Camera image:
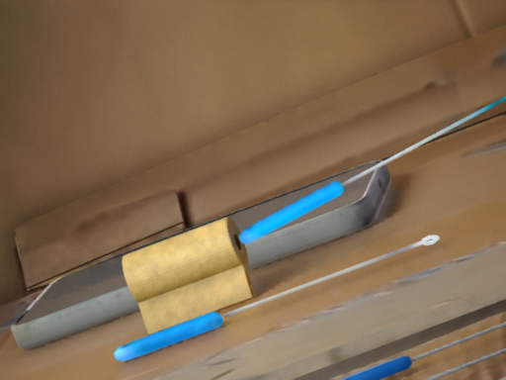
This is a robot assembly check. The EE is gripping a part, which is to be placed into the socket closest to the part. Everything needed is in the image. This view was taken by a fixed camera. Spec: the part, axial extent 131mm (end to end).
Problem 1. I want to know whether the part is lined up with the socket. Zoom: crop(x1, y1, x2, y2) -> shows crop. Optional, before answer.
crop(220, 190, 320, 290)
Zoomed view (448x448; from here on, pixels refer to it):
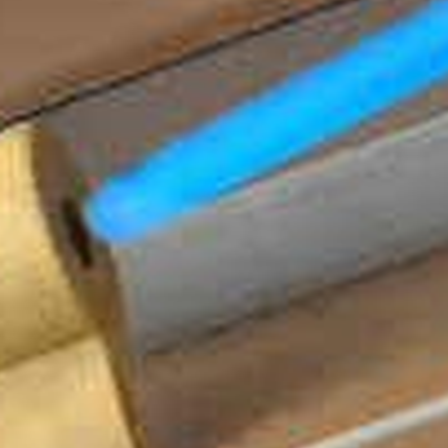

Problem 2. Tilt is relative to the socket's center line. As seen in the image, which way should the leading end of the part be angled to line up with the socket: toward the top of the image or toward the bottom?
top

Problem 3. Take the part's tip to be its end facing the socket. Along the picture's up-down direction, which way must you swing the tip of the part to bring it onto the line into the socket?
Upward
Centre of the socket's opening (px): (77,232)
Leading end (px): (88,224)
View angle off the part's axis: 81°

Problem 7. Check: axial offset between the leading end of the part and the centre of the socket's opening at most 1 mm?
Yes
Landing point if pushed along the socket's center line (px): (80,227)
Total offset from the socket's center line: 1.9 mm
